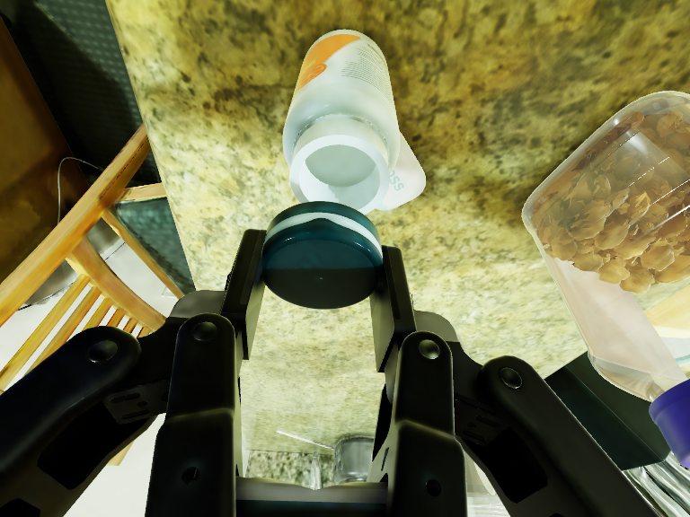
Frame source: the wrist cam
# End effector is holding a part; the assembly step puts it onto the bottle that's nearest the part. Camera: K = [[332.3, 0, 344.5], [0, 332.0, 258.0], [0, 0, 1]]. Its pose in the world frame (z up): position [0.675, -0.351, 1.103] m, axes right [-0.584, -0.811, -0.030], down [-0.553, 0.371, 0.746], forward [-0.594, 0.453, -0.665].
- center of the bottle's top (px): (339, 182)
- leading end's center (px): (323, 245)
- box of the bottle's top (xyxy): [290, 135, 389, 219]
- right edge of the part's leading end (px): (380, 249)
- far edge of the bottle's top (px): (335, 219)
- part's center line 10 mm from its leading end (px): (321, 267)
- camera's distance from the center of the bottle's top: 13.0 cm
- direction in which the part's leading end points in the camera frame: [0.01, -0.75, 0.66]
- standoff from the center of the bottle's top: 25.1 mm
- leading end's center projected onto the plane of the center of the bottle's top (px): (328, 200)

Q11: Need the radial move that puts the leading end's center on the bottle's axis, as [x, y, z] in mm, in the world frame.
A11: [4.6, -9.2, 0.0]

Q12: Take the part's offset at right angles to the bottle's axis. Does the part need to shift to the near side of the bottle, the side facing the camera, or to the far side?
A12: near

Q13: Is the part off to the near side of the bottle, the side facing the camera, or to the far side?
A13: far

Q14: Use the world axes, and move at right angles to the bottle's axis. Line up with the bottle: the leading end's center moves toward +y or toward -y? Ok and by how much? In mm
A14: -y, 9.2 mm

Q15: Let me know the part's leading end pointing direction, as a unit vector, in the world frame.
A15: [0.02, 0.02, -1.00]

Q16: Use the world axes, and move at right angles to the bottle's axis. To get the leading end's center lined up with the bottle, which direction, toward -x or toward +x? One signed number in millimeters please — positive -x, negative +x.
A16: -4.6
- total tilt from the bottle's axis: 1.3°
